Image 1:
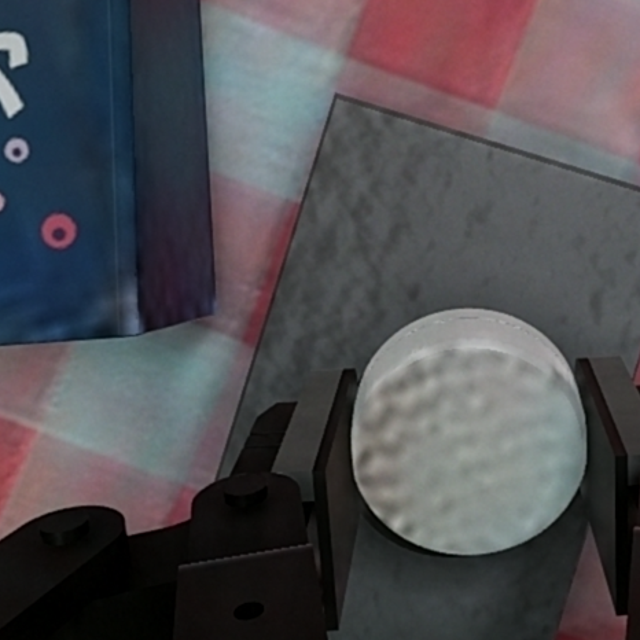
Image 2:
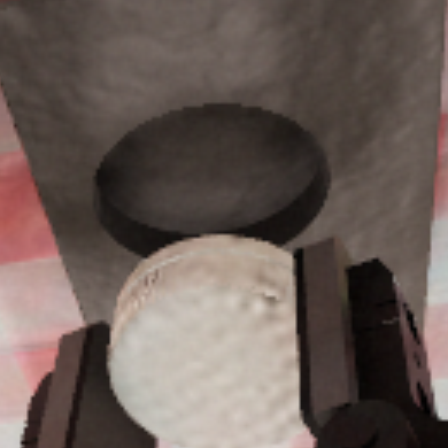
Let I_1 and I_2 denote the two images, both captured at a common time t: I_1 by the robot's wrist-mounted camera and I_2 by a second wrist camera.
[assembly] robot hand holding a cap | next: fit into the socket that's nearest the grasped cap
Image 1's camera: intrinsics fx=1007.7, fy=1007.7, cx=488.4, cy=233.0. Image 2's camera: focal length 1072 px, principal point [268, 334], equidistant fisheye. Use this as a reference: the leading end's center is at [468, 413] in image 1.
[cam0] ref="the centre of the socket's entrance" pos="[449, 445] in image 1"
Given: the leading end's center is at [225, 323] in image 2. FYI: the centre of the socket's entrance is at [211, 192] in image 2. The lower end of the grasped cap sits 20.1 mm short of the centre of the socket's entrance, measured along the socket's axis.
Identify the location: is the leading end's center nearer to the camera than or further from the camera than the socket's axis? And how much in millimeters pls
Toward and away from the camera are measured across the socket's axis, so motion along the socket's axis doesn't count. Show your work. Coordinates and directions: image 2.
Leading end at [225, 323], socket at [211, 192]
Gap along the axis ≈ 20.1 mm
Pushed straight in, it lands at [213, 229]
Its miss has a component of 37.6 px further from the camera
Scale that way ≈ 3.87 px/mm
Offset = 37.6 / 3.87 = 9.7 mm
So: further, 9.7 mm

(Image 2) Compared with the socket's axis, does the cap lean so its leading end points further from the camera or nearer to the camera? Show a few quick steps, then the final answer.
If it were straight, the cap would be seen about 55° from end-on
It's seen about 40° from end-on
Its rear end leans 55 - 40 = 15° nearer to the camera, so its leading end points further from the camera
So: further

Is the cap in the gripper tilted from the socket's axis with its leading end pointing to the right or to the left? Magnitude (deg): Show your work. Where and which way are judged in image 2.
Leading end at [225, 323]
10 mm back along its center line: [222, 365]
If it were straight, that would be at [231, 375]
The difference has a component of 7.5 px to the left
At about 6.39 px/mm, that's 7.5 / 6.39 = 1.2 mm
Its rear end leans asin(1.2 / 10) = 7° that way, so its leading end points to the right
So: right, 7°

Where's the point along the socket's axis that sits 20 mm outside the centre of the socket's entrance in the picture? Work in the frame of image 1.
[445, 470]

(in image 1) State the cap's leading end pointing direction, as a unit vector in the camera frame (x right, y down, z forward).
[-0.04, -0.27, 0.96]

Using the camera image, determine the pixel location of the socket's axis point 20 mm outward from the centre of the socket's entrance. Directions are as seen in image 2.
[223, 286]

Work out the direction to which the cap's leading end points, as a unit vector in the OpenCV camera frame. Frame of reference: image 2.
[0.01, -0.66, 0.76]

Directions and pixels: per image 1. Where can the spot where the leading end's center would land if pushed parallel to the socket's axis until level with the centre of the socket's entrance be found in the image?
[469, 394]
